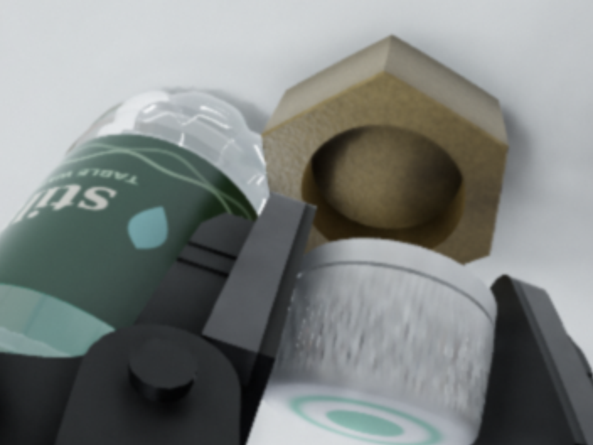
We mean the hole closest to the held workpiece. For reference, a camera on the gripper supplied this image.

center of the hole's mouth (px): [382, 198]
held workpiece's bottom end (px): [394, 296]
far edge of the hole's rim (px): [375, 259]
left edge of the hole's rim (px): [300, 189]
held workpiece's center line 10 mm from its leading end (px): [380, 358]
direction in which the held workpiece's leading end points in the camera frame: [0.22, -0.87, 0.43]
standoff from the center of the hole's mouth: 37.6 mm
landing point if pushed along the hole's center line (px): [407, 163]
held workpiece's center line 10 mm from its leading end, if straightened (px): [389, 349]
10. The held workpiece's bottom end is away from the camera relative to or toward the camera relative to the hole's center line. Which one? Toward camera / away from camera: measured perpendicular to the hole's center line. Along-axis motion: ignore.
toward
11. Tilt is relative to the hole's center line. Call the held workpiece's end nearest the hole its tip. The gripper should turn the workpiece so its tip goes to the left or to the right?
So the tip goes to the left.
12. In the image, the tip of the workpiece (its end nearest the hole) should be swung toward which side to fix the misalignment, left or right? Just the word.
left
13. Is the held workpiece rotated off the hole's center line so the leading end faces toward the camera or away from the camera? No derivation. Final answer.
toward
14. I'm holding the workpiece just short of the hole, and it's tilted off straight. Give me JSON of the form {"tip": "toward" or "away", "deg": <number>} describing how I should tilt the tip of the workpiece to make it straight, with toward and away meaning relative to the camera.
{"tip": "away", "deg": 17.0}
